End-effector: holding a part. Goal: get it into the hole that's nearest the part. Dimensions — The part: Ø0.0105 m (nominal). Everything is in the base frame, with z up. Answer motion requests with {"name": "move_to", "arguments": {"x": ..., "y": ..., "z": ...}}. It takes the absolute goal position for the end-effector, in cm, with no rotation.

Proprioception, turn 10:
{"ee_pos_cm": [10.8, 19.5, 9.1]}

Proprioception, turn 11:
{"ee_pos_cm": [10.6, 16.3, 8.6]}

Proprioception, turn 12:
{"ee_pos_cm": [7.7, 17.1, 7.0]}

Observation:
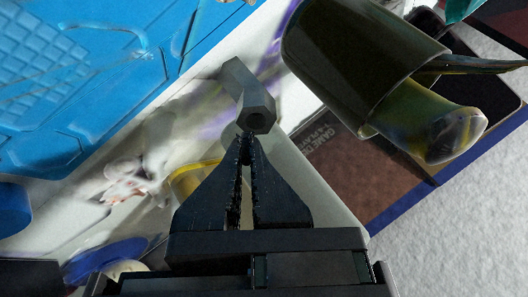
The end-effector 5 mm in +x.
{"name": "move_to", "arguments": {"x": 8.2, "y": 17.1, "z": 7.0}}
